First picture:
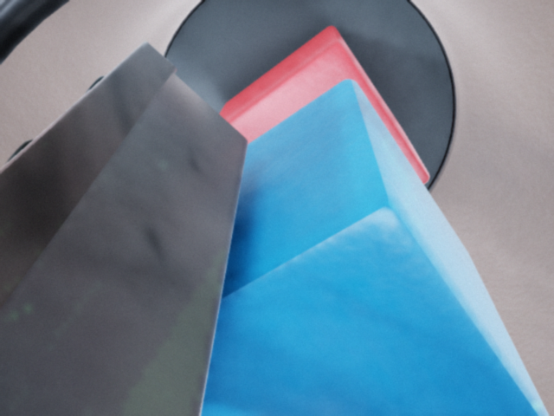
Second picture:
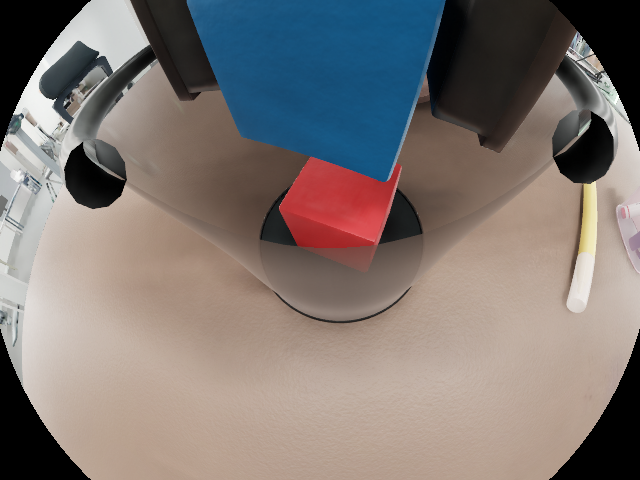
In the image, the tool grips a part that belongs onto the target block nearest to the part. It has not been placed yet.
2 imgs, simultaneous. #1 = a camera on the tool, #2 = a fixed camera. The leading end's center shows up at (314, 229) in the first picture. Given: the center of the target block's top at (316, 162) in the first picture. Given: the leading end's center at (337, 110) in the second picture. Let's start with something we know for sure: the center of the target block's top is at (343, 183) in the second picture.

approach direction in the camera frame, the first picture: [0.06, -0.40, 0.91]
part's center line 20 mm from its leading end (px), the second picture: (338, 35)
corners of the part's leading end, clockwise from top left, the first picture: (154, 204), (350, 71), (469, 253), (287, 346)
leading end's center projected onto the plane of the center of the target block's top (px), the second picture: (342, 184)
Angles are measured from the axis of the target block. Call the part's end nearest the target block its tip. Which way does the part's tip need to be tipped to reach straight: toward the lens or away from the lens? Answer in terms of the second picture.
Toward the lens, by 4°.
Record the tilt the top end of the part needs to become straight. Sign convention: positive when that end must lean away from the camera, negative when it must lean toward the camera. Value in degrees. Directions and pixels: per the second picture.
4°
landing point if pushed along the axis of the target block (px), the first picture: (313, 163)
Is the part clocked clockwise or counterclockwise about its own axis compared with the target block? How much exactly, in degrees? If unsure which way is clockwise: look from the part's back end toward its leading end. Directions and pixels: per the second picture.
clockwise, 1 deg
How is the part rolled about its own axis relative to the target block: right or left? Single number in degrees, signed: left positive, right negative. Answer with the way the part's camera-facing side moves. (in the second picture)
1
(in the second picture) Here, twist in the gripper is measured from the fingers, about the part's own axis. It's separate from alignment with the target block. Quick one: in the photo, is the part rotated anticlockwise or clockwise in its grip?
It's rotated clockwise in its grip.
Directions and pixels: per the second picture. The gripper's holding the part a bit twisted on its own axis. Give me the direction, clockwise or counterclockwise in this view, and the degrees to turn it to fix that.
Counterclockwise, 10°
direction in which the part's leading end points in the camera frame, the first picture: [0.03, -0.49, 0.87]
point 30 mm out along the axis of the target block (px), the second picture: (339, 110)
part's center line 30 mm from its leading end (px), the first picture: (322, 380)
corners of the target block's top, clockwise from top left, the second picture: (319, 141), (403, 163), (375, 243), (276, 208)
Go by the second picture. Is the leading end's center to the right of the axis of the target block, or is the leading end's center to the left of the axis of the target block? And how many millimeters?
left, 0.4 mm
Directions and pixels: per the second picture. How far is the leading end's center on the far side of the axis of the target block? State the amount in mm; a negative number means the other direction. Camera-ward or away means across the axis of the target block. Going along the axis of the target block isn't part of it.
-0.6
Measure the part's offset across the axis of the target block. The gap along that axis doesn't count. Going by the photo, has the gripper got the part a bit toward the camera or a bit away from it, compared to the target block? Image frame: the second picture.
A bit toward the camera, 0.6 mm.
